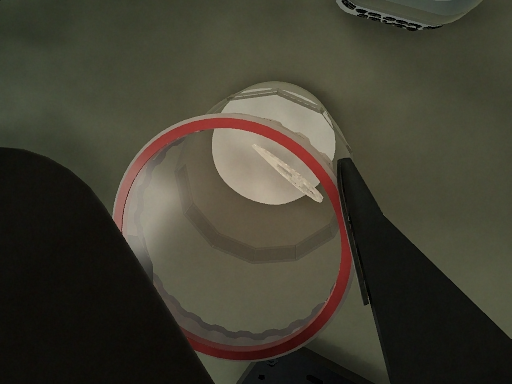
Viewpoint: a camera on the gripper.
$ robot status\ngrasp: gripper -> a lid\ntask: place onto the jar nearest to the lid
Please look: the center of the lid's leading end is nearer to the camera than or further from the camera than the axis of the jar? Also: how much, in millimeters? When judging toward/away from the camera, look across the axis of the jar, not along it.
further, 10.9 mm
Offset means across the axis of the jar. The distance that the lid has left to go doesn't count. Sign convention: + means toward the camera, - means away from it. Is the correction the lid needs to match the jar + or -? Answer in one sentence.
The correction is +.
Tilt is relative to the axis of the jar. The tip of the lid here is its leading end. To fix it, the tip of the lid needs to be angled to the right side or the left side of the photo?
It needs to be angled to the left side.
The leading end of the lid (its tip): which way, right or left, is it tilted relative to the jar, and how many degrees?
Right, 11°
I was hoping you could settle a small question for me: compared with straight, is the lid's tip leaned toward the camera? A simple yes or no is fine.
No
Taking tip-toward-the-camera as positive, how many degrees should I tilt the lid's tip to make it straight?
7 degrees
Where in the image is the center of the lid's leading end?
[237, 232]
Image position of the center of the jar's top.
[263, 184]
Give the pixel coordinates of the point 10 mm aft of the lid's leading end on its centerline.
[229, 239]
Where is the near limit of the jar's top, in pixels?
[290, 94]
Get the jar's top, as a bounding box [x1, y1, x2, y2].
[174, 91, 355, 264]
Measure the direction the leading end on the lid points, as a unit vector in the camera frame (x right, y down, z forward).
[0.25, -0.16, 0.96]
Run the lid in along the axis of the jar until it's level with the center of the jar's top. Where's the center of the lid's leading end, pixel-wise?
[246, 204]
